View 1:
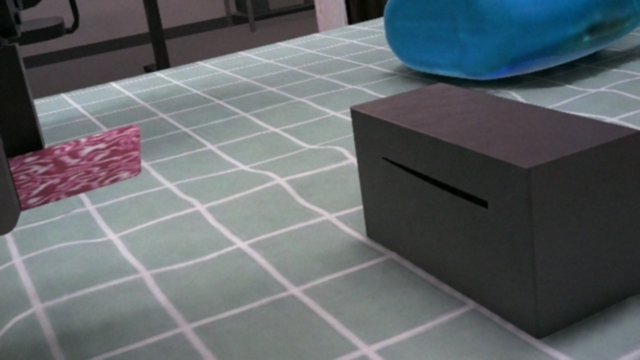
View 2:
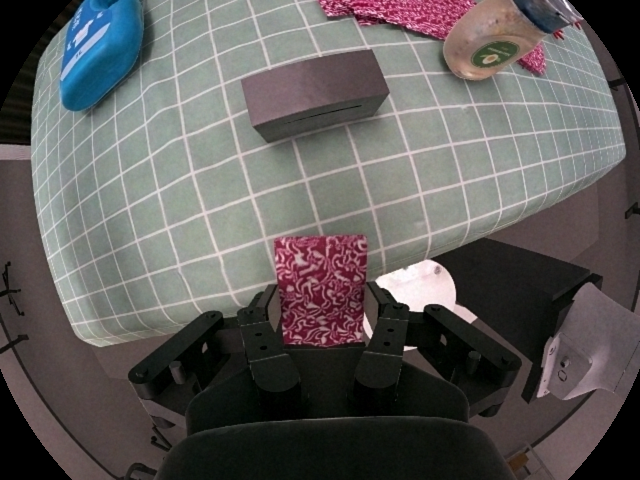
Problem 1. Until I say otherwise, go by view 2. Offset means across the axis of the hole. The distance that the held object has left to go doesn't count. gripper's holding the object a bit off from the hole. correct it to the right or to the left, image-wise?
to the right
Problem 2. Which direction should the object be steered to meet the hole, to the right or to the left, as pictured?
It should be steered to the right.
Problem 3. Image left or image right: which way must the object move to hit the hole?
Image right
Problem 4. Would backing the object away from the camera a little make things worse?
No
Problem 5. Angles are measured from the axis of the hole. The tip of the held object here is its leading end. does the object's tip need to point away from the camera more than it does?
yes
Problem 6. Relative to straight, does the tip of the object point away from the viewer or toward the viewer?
toward
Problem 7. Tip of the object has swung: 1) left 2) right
2
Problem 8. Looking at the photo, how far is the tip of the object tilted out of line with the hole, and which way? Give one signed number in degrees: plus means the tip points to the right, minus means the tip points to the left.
14°
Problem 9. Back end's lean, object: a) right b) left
b
